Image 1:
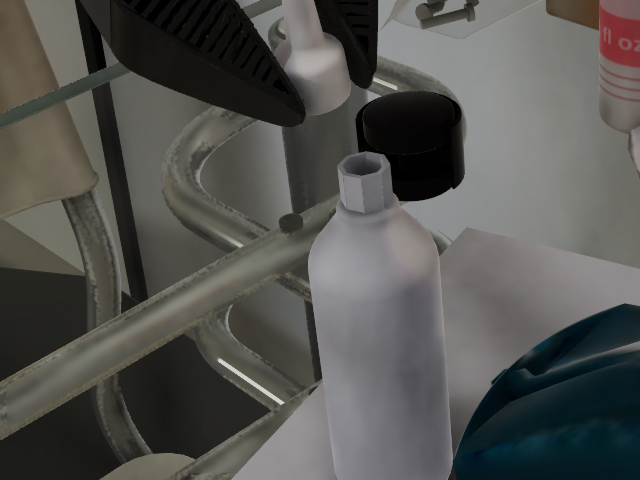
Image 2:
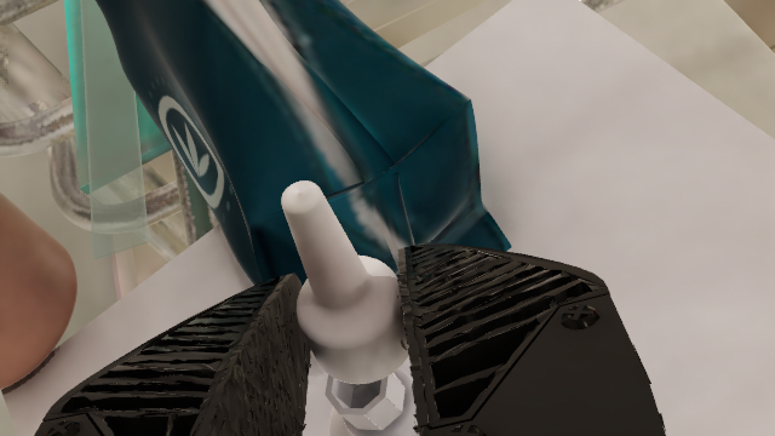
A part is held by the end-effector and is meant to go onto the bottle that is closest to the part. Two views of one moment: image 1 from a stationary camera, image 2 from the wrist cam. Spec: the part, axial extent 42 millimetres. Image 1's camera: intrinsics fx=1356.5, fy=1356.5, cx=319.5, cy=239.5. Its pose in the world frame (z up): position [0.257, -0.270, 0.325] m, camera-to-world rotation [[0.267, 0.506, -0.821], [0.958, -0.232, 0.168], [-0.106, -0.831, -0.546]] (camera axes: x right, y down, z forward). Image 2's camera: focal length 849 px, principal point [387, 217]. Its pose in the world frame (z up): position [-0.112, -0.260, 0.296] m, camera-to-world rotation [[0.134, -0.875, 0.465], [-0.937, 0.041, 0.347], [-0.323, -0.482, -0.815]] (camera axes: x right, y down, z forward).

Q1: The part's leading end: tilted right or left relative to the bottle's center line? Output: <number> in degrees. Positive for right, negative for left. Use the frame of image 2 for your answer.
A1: -6
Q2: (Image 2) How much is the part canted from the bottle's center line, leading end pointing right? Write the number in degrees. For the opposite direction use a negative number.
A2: -6
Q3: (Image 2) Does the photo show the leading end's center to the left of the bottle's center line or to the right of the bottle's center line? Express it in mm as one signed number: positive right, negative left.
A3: +11.1
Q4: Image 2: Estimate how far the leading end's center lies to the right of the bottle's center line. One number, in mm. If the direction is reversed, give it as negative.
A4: +11.1
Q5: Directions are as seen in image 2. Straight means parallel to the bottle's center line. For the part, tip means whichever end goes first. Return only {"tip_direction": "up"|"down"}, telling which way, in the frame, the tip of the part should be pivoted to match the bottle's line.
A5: {"tip_direction": "up"}
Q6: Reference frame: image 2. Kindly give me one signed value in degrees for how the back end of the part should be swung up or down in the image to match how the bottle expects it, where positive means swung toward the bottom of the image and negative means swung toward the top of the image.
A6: +8°
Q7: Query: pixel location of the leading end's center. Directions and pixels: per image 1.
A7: [315, 94]
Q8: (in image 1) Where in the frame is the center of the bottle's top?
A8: [363, 164]
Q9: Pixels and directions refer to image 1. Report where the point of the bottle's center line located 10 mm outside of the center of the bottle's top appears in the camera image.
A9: [360, 133]
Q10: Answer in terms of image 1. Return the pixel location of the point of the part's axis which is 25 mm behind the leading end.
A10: [300, 16]
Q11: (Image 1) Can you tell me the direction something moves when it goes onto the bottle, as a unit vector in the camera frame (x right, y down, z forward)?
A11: [0.11, 0.83, 0.55]
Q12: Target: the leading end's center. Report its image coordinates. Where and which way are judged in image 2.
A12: [365, 338]
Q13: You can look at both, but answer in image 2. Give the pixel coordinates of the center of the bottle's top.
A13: [356, 382]
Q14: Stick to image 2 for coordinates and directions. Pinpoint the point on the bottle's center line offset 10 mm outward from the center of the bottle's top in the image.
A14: [339, 366]
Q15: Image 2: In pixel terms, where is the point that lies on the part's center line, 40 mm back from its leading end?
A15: [303, 202]
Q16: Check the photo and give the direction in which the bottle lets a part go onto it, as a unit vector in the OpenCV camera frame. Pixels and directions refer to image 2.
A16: [0.32, 0.48, 0.81]
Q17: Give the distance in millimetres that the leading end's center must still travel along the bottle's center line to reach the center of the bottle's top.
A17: 24.8 mm
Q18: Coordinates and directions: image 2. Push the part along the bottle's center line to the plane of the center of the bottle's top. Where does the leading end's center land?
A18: [406, 382]
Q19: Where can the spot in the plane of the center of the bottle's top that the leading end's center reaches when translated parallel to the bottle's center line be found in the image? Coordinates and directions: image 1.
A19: [325, 174]
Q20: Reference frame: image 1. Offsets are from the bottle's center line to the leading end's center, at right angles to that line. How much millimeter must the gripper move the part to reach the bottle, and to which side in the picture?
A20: 10.8 mm to the right
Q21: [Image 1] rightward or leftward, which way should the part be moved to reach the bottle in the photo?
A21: rightward
